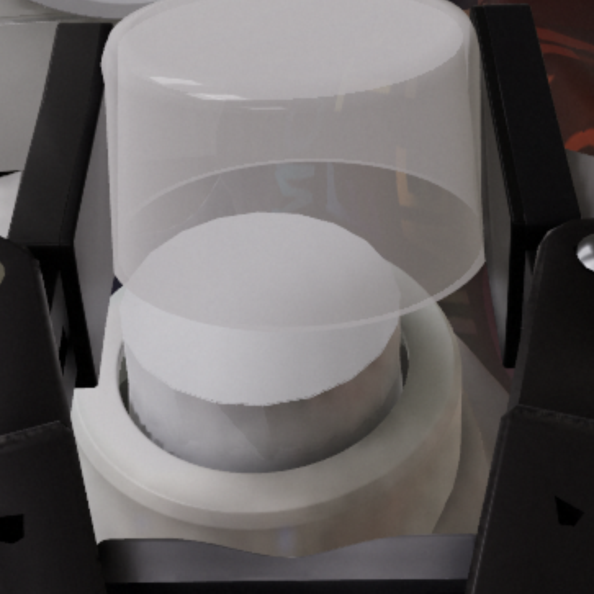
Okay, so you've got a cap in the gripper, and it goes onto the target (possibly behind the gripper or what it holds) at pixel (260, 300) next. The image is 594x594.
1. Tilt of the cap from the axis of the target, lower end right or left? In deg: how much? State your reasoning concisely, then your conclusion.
Lower end at [300, 235]
20 mm back along its center line: [293, 78]
If it were straight, that would be at [294, 96]
The difference has a component of 0.1 px left
At about 8.69 px/mm, that's 0.1 / 8.69 = 0.0 mm
Its top leans asin(0.0 / 20) = 0° that way
Answer: 0 deg
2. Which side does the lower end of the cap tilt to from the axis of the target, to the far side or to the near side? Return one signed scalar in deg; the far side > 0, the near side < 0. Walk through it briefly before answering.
Lower end at [300, 235]
20 mm back along its center line: [293, 78]
If it were straight, that would be at [294, 96]
The difference has a component of 22.7 px to the far side
At about 4.81 px/mm, that's 22.7 / 4.81 = 4.7 mm
Its top leans asin(4.7 / 20) = 14° that way, so its lower end points to the near side
Answer: -14
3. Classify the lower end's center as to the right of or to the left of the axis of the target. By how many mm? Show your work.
Lower end at [300, 235], target at [260, 300]
Gap along the axis ≈ 29.1 mm
Pushed straight on, it lands at [307, 411]
Its miss has a component of 41.6 px right
Scale that way ≈ 7.31 px/mm
Offset = 41.6 / 7.31 = 5.7 mm
Answer: 5.7 mm right
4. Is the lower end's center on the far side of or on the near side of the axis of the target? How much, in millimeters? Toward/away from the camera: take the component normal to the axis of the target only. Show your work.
Lower end at [300, 235], target at [260, 300]
Gap along the axis ≈ 29.1 mm
Pushed straight on, it lands at [307, 411]
Its miss has a component of 113.4 px to the near side
Scale that way ≈ 5.25 px/mm
Offset = 113.4 / 5.25 = 21.6 mm
Answer: 21.6 mm to the near side
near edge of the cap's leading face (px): [308, 332]
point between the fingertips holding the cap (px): [293, 69]
